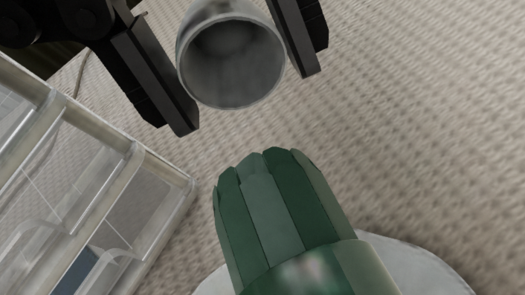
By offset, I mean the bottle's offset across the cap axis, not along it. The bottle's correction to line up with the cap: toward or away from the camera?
Toward

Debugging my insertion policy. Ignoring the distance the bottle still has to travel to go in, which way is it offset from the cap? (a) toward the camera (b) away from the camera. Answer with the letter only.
b

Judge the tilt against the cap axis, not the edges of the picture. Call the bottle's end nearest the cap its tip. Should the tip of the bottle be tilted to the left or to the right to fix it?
The tip should be tilted to the right.

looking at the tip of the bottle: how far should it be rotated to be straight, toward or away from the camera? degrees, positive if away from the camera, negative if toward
+10°
